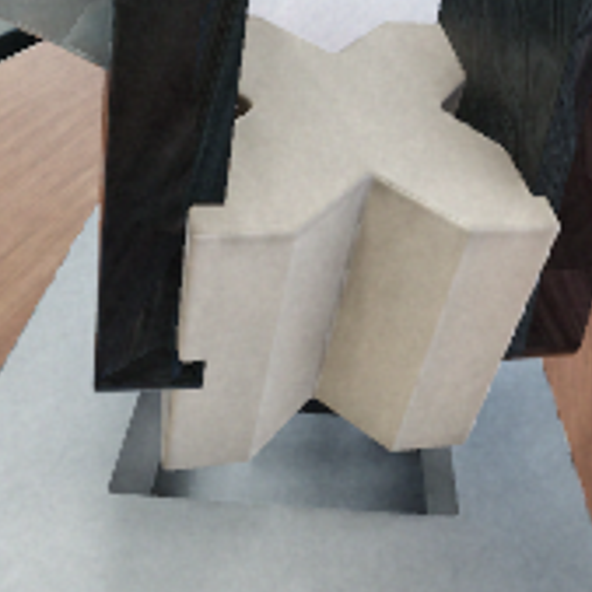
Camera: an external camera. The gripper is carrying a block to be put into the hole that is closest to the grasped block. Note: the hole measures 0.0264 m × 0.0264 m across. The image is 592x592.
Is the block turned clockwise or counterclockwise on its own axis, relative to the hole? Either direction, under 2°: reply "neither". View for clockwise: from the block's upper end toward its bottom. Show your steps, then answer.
Across its bottom, its midline runs from (159, 332) to (427, 322)
Matched to the hole, that would run from (162, 303) to (432, 350)
So it's rolled about 14° counterclockwise
So: Counterclockwise
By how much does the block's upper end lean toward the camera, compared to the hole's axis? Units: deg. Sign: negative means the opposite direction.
15
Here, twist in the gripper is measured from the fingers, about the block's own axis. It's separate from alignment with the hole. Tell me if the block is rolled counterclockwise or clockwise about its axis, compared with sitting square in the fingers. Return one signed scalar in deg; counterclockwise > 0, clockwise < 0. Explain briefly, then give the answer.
Across its bottom, its midline runs from (159, 332) to (427, 322)
Square in the fingers, that would run from (159, 334) to (426, 320)
So it's rolled about 1° clockwise
So: -1
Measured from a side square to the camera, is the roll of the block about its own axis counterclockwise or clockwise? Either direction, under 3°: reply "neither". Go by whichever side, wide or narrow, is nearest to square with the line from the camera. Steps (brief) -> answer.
Across its bottom, its midline runs from (159, 332) to (427, 322)
Square to the camera, that would run from (166, 292) to (432, 362)
So it's rolled about 20° counterclockwise
So: Counterclockwise
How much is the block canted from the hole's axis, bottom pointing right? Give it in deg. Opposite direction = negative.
-7
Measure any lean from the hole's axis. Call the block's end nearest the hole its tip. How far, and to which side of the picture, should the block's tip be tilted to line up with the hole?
7° to the right
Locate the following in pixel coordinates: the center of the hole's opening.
(294, 382)
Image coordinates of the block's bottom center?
(298, 326)
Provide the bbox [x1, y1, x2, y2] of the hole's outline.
[105, 283, 460, 521]
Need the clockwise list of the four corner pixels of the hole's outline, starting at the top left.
(176, 283), (430, 302), (460, 521), (105, 492)
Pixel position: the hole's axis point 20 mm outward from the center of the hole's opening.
(304, 178)
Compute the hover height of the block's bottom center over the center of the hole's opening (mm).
5.4 mm
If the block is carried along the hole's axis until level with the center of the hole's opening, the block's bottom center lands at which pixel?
(295, 378)
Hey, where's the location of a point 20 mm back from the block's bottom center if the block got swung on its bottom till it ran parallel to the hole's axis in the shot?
(309, 116)
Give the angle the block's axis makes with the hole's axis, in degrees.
17°
